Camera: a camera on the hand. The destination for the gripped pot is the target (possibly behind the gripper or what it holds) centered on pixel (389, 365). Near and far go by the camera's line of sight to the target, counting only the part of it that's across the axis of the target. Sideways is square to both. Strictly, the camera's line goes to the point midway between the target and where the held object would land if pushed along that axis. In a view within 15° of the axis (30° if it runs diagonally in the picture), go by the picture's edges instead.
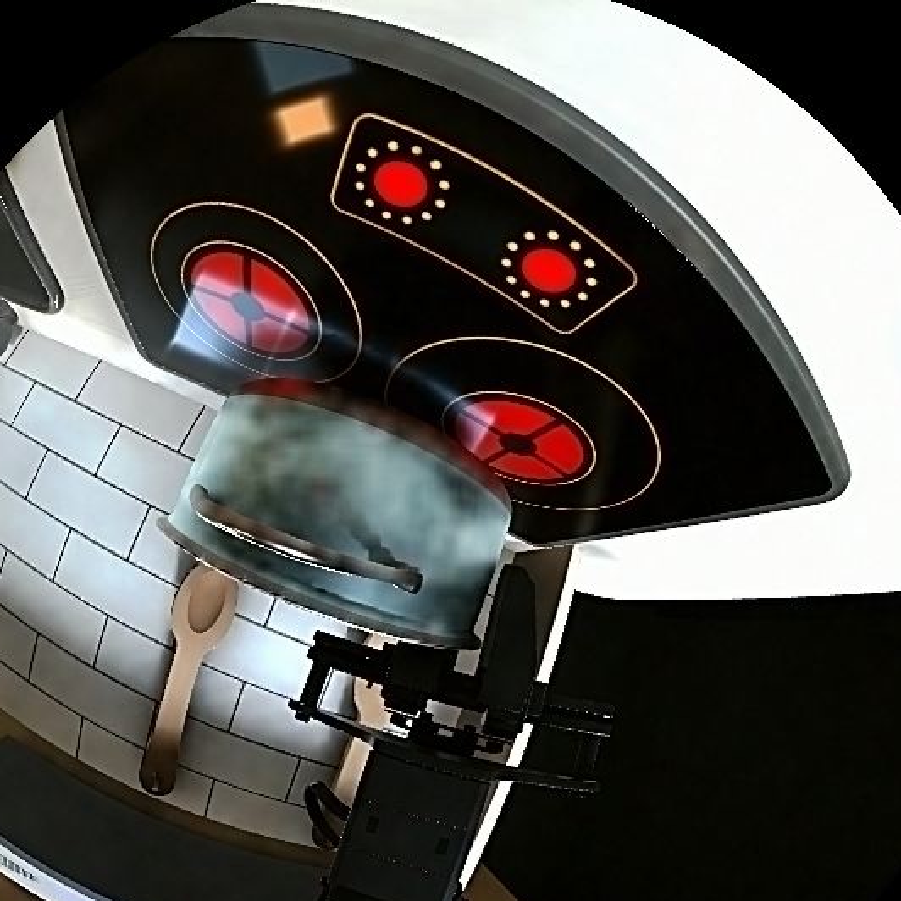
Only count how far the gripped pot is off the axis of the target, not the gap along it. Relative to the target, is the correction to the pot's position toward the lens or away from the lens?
Toward the lens
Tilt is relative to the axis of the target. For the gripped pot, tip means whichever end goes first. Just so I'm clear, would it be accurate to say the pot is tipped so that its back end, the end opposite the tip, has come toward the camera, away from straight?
No
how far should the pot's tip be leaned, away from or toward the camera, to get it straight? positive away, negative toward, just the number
+9°
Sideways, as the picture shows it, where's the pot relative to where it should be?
Too far right
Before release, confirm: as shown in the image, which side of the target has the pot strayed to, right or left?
Right
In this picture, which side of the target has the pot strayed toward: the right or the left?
It has strayed toward the right.
